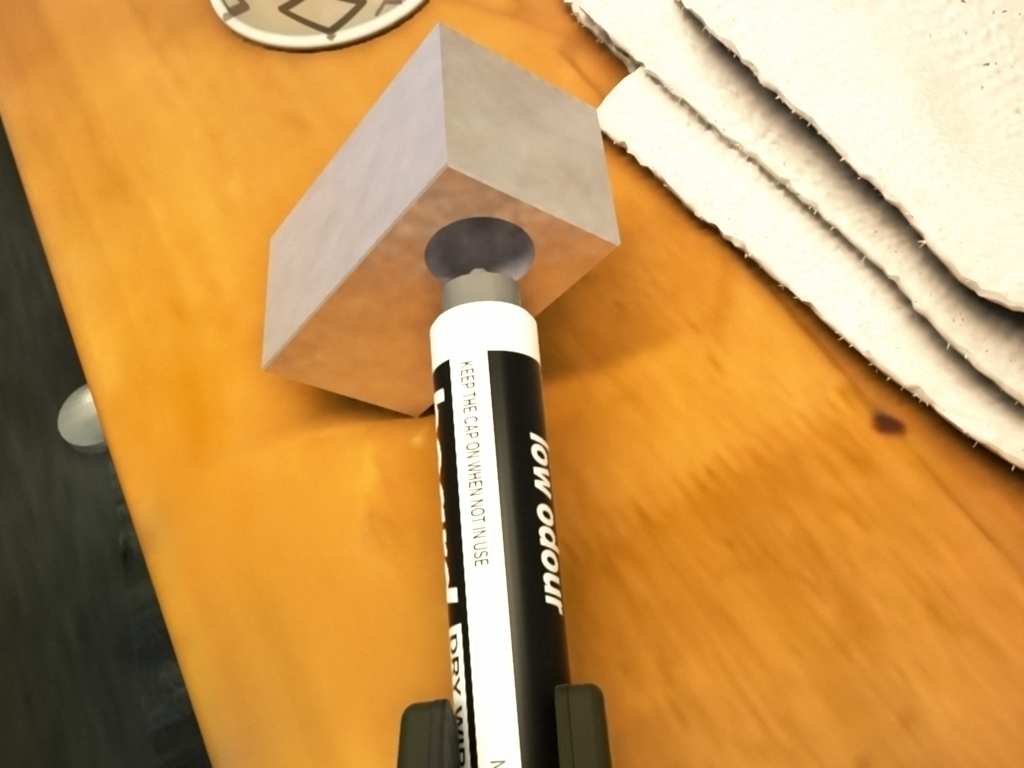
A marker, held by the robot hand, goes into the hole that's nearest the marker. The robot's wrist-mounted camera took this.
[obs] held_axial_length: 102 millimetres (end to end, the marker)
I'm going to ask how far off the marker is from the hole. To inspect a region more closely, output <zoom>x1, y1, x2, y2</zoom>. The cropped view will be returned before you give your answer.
<zoom>200, 130, 680, 610</zoom>
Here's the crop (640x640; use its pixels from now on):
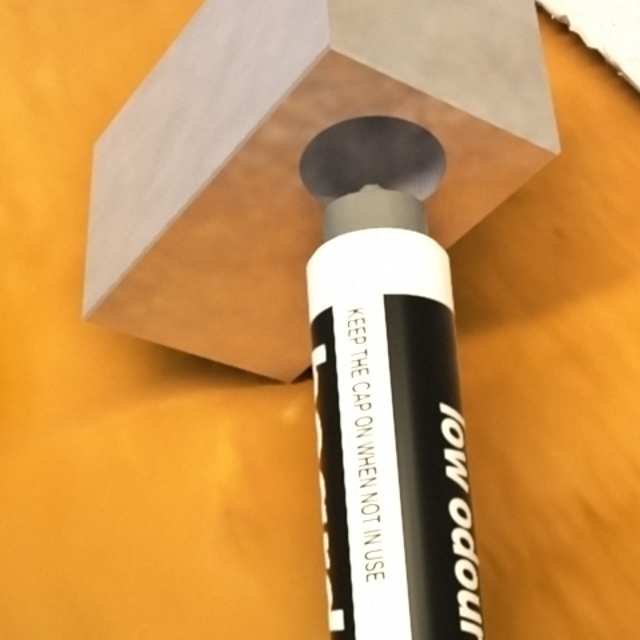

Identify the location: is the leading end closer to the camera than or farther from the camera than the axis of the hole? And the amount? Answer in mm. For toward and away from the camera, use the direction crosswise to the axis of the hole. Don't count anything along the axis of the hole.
Farther, 3.1 mm

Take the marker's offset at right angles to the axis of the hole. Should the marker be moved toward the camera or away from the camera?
toward the camera

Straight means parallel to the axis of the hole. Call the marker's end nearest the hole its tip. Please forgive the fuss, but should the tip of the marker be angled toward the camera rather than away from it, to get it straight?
No

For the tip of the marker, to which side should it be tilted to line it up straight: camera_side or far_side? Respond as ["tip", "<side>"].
["tip", "far_side"]

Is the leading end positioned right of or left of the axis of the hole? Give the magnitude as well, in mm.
Left, 0.4 mm
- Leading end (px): [371, 185]
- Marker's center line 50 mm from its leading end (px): [402, 565]
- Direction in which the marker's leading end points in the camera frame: [-0.08, -0.92, 0.38]

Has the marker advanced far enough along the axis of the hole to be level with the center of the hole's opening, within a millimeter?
Yes
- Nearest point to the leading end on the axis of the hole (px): [373, 169]
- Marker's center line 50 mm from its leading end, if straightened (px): [398, 539]
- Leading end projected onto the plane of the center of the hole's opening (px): [371, 183]
